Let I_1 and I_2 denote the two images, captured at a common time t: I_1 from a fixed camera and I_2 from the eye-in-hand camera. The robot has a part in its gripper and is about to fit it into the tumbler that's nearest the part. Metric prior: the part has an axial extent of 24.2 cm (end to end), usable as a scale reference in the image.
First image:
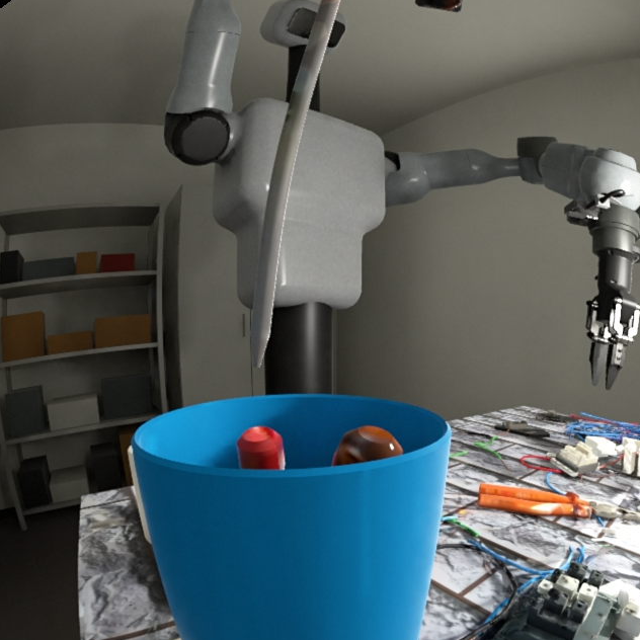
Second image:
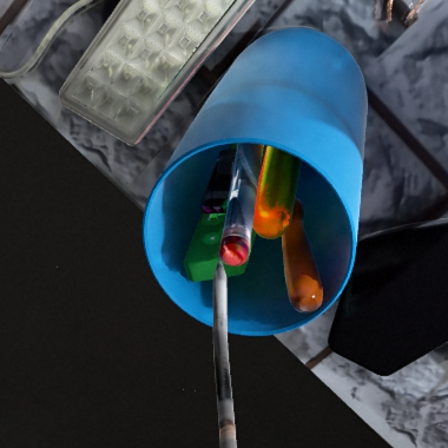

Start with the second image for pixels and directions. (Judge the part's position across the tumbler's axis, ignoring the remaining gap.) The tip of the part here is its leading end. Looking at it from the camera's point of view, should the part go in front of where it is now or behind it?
front
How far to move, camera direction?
4.4 mm toward the camera.
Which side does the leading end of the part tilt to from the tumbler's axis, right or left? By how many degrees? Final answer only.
Left, 14°
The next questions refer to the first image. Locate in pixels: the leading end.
[256, 366]
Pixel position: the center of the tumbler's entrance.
[290, 418]
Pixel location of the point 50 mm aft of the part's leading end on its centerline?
[297, 180]
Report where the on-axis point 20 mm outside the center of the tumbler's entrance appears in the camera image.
[288, 342]
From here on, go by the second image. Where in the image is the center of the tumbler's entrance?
[247, 243]
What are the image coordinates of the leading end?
[219, 263]
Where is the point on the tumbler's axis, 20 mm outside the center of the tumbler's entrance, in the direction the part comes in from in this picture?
[239, 267]
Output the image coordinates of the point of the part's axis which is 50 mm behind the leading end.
[229, 337]
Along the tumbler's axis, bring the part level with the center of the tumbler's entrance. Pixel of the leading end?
[225, 246]
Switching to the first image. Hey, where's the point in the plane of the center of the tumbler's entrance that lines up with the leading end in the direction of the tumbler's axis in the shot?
[258, 418]
